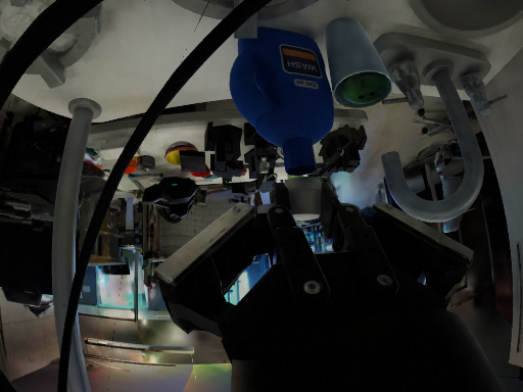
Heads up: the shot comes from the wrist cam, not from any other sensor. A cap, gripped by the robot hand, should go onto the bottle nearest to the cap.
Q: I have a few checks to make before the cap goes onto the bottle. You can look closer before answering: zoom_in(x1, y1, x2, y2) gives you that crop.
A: zoom_in(240, 130, 350, 240)
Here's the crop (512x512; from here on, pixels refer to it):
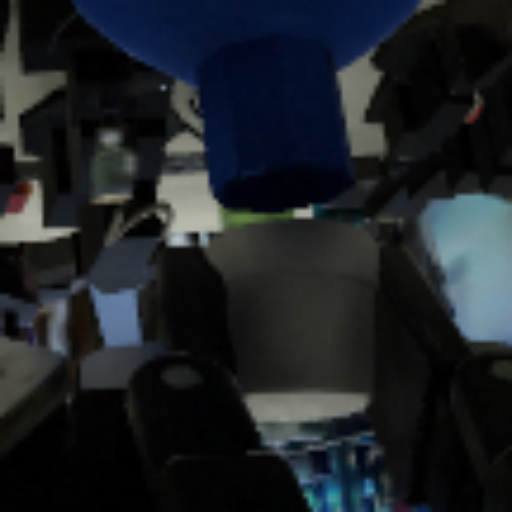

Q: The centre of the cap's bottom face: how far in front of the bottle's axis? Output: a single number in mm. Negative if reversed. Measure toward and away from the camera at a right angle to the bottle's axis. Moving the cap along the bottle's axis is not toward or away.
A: -10.2

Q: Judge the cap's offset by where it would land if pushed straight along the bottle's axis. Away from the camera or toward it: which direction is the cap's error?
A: Away from the camera.

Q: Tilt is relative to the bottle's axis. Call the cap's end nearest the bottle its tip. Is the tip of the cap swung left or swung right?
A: It's swung right.

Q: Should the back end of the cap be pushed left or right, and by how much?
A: Right, 4°

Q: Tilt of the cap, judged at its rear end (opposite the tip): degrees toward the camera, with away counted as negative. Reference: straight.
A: 3°

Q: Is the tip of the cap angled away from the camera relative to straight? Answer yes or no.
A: yes

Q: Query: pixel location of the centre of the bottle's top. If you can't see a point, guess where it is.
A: (284, 189)

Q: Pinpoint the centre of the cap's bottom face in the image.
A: (289, 249)

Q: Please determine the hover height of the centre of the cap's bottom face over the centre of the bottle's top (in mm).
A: 5.5

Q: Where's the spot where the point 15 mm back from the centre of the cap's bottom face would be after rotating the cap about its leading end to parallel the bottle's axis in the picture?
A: (302, 351)

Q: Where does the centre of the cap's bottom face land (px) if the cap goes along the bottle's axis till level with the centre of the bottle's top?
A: (284, 213)
